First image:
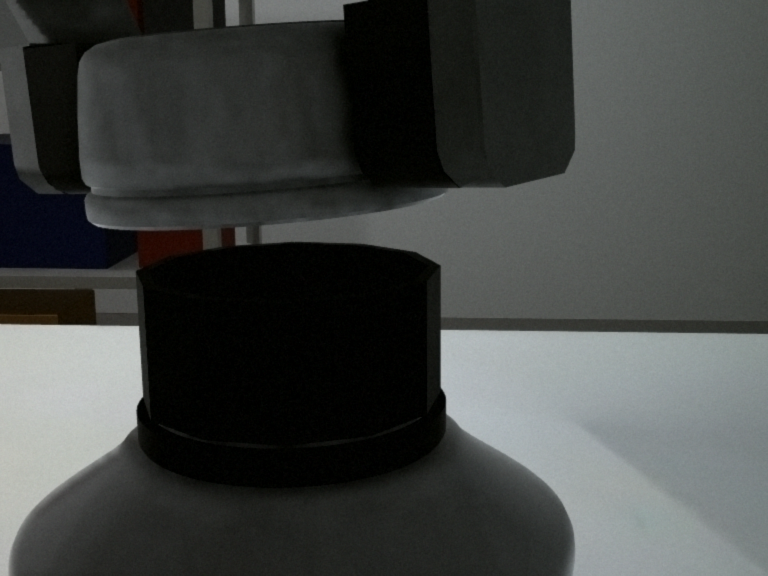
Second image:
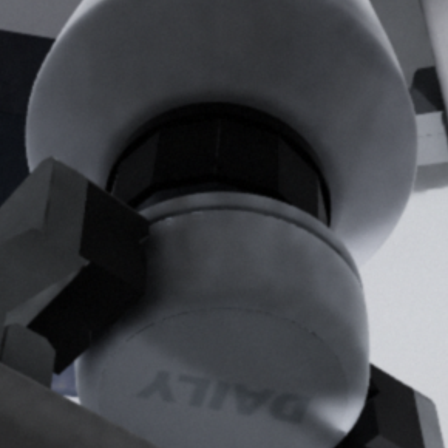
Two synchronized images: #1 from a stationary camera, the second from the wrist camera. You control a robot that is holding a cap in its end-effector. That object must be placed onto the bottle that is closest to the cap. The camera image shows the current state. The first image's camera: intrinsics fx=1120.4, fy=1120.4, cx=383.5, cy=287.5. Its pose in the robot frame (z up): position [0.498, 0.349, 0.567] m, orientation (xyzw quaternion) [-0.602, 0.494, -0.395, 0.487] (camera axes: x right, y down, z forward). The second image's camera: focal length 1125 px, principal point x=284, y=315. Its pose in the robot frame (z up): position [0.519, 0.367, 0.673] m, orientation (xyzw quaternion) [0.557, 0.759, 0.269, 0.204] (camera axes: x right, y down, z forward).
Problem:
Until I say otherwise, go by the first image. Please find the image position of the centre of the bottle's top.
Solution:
x=288, y=267
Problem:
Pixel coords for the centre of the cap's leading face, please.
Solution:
x=270, y=205
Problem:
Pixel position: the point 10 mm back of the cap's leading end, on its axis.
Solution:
x=262, y=115
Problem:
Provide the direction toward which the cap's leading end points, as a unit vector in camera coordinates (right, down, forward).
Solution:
[0.07, 0.98, 0.17]
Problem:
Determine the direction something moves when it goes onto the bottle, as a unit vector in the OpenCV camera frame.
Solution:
[0.01, 0.98, 0.21]
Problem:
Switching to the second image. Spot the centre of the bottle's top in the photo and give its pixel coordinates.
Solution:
x=212, y=273
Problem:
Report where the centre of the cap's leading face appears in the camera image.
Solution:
x=222, y=305
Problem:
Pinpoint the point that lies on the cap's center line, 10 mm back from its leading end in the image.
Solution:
x=223, y=354
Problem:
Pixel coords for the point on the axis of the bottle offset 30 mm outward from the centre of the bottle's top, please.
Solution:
x=198, y=417
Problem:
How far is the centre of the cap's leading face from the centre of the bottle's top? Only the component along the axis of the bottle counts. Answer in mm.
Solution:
7 mm
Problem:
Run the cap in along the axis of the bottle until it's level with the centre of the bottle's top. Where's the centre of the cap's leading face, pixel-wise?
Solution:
x=224, y=274
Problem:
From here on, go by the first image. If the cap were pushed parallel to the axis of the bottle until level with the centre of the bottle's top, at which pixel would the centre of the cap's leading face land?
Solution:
x=272, y=267
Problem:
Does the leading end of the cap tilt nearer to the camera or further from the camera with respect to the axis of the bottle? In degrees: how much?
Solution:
3 degrees nearer
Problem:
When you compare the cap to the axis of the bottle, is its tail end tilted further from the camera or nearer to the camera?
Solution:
Further
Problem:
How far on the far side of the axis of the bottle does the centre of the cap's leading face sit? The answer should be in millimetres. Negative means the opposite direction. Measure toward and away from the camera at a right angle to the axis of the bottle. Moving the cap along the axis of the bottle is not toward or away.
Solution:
0
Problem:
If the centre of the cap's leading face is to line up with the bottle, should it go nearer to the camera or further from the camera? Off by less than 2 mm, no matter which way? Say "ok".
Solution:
ok
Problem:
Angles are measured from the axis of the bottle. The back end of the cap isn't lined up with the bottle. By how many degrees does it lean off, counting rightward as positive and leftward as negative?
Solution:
-4°
